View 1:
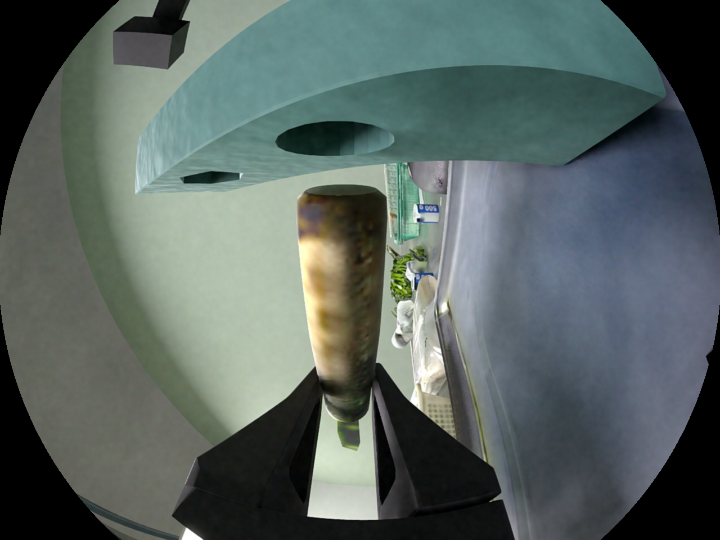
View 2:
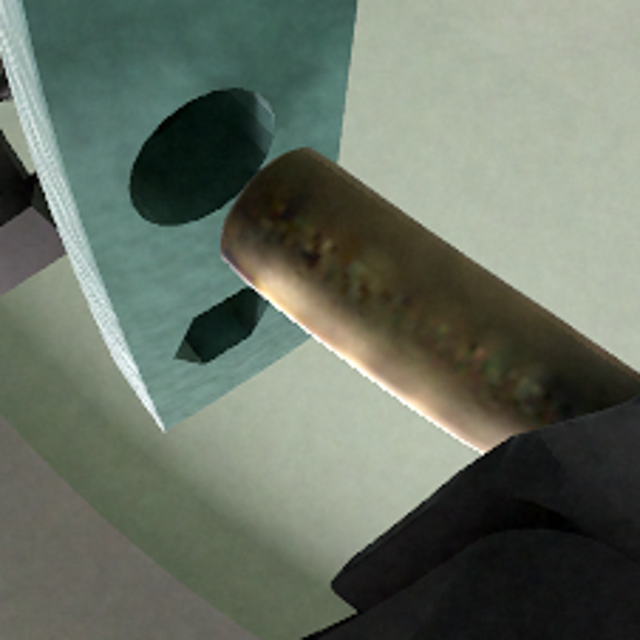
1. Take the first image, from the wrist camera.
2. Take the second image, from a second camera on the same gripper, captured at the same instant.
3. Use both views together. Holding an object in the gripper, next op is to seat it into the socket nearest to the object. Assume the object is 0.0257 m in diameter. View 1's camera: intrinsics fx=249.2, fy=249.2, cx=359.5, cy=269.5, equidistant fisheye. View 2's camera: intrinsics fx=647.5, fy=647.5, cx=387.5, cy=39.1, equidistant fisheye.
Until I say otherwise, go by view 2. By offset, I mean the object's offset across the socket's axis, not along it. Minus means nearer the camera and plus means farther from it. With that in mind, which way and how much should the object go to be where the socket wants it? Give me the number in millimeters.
-1 mm
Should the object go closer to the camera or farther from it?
Closer
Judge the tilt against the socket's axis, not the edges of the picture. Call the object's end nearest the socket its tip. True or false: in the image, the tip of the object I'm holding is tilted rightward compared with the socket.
False
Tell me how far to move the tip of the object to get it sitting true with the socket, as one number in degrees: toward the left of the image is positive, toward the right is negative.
-8.0°
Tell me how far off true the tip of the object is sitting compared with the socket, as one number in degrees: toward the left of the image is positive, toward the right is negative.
8.0°
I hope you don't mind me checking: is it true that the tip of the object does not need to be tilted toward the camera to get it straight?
Yes
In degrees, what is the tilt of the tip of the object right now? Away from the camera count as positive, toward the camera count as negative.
-13.0°
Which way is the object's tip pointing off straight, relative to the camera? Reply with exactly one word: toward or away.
toward
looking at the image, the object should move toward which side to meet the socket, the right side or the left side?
the left side
